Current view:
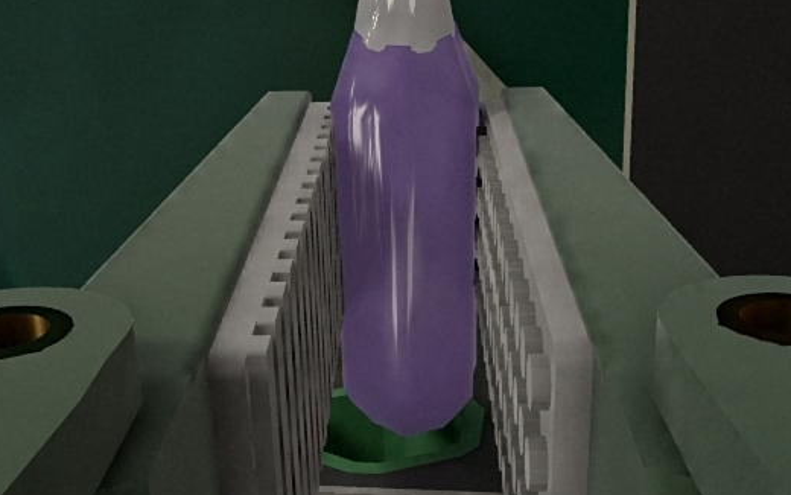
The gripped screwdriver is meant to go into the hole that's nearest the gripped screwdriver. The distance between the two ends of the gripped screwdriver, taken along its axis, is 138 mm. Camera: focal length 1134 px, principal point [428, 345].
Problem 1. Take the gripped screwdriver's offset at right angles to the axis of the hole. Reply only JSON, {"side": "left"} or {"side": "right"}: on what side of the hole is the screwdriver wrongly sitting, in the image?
{"side": "right"}
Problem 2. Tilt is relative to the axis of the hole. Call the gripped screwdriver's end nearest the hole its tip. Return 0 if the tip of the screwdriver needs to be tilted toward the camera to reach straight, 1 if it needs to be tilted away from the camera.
0
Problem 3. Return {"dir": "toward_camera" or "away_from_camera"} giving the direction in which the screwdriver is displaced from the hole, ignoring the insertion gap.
{"dir": "toward_camera"}
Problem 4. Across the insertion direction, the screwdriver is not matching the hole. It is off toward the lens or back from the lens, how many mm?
Toward the lens, 0.9 mm.
